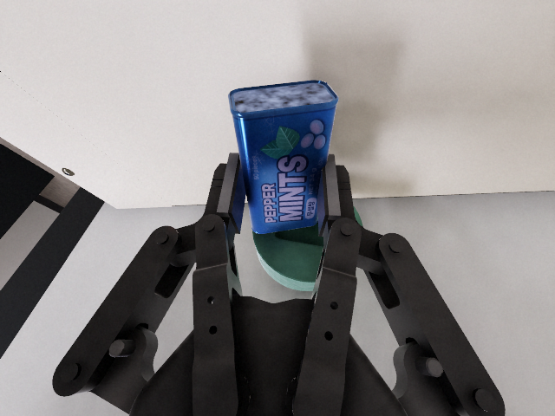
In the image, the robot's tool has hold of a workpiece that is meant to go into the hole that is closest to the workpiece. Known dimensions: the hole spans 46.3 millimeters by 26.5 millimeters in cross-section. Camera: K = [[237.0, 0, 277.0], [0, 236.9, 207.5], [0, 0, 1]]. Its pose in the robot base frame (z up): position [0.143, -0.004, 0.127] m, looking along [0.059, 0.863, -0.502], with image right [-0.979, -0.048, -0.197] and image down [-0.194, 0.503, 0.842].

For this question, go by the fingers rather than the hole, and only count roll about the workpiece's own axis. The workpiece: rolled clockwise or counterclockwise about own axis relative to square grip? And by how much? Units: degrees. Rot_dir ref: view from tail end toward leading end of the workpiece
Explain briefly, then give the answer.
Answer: Across its leading end, its midline runs from (250, 221) to (315, 211)
Square in the fingers, that would run from (250, 215) to (316, 217)
So it's rolled about 14° counterclockwise
Answer: Counterclockwise, 14 degrees
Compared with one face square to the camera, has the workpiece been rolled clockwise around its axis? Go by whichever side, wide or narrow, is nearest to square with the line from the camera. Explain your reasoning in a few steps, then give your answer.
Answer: Across its leading end, its midline runs from (250, 221) to (315, 211)
Square to the camera, that would run from (250, 215) to (316, 217)
So it's rolled about 12° counterclockwise
Answer: No
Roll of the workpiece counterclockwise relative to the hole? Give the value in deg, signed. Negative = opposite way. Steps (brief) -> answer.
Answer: Across its leading end, its midline runs from (250, 221) to (315, 211)
Matched to the hole, that would run from (251, 211) to (316, 221)
So it's rolled about 22° counterclockwise
Answer: 22
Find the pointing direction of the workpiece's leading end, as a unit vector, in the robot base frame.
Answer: [-0.09, 0.98, 0.17]
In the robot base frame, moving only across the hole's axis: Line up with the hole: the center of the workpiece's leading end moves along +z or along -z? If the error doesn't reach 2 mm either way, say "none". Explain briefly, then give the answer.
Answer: Move right ≈ 16.8 mm, along [-1.00, -0.07, -0.07]
Move to the far side ≈ 1.9 mm, along [0.07, 0.00, -1.00]
z: 16.8 × -0.07 + 1.9 × -1.0 = -3.1 mm
Answer: -z
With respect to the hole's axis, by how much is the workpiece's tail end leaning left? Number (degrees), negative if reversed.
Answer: 1
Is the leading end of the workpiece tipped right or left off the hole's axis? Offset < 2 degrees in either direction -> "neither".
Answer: neither
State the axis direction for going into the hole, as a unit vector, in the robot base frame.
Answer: [-0.07, 1.00, 0.00]
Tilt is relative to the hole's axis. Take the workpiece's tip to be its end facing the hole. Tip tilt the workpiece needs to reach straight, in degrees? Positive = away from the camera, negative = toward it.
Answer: +10°
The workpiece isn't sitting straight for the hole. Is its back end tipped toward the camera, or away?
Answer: Away
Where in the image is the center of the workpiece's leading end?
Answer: (283, 216)
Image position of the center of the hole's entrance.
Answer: (307, 225)
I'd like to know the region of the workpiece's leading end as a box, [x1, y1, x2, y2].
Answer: [249, 200, 317, 234]
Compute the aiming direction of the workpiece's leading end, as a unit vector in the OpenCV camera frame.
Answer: [0.01, 0.65, 0.76]
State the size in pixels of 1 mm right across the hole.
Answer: 1.5
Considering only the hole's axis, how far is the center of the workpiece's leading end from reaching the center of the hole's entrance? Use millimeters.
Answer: 13.1 mm
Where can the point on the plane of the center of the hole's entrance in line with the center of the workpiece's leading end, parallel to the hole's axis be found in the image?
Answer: (283, 225)
